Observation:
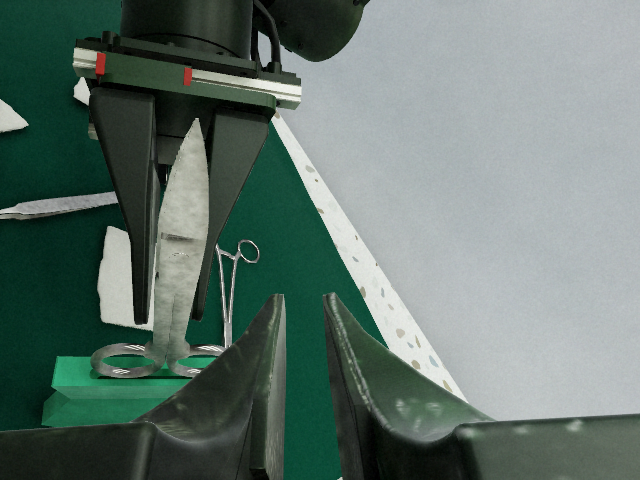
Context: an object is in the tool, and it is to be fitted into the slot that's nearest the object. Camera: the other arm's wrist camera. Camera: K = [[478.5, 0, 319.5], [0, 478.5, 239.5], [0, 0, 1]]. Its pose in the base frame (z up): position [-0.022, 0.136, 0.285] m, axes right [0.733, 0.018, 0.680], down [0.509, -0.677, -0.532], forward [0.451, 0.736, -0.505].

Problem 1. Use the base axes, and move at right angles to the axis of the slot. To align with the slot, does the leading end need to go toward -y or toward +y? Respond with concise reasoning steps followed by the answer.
Move to the right ≈ -2.4 mm, along [0.87, 0.11, 0.48]
Move toward the bottom of the picture ≈ -1.4 mm, along [0.26, -0.93, -0.26]
y: -2.4 × 0.11 + -1.4 × -0.93 = 1.0 mm
=> +y

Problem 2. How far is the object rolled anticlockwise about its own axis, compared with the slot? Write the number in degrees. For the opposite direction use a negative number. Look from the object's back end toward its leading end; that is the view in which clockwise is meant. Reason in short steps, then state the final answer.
Across its leading end, its midline runs from (112, 374) to (212, 374)
Matched to the slot, that would run from (112, 373) to (212, 375)
So it's rolled about 1° anticlockwise
=> 1

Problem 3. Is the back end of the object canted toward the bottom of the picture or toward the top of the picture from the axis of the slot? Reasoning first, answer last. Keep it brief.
Leading end at (163, 374)
50 mm back along its center line: (171, 321)
If it were straight, that would be at (159, 348)
The difference has a component of 28.5 px toward the top of the picture
At about 2.97 px/mm, that's 28.5 / 2.97 = 9.6 mm
Its back end leans asin(9.6 / 50) = 11° that way, so its leading end points toward the bottom of the picture
=> up

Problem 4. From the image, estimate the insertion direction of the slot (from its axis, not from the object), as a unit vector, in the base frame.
[0.42, 0.35, -0.84]

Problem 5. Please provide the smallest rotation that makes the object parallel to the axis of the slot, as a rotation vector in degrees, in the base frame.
[10, -1, 5]

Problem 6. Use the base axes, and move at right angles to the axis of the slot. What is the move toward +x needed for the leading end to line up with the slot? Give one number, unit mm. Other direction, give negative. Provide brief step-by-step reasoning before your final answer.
Move to the right ≈ -2.4 mm, along [0.87, 0.11, 0.48]
Move toward the bottom of the picture ≈ -1.4 mm, along [0.26, -0.93, -0.26]
x: -2.4 × 0.87 + -1.4 × 0.26 = -2.5 mm
=> -2.5

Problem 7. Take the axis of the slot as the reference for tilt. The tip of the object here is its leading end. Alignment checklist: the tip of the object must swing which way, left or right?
right

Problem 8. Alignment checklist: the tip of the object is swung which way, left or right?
left
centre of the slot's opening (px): (159, 373)
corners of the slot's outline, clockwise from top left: (90, 368), (224, 368), (223, 379), (88, 379)
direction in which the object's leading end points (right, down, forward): [-0.30, 0.58, 0.76]
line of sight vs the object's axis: 21 degrees
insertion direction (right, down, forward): [-0.26, 0.42, 0.87]

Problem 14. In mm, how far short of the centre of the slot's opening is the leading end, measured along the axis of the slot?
Unclear from nearly end-on: about 0 to 19 mm. A side view would help.
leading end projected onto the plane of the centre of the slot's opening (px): (164, 377)
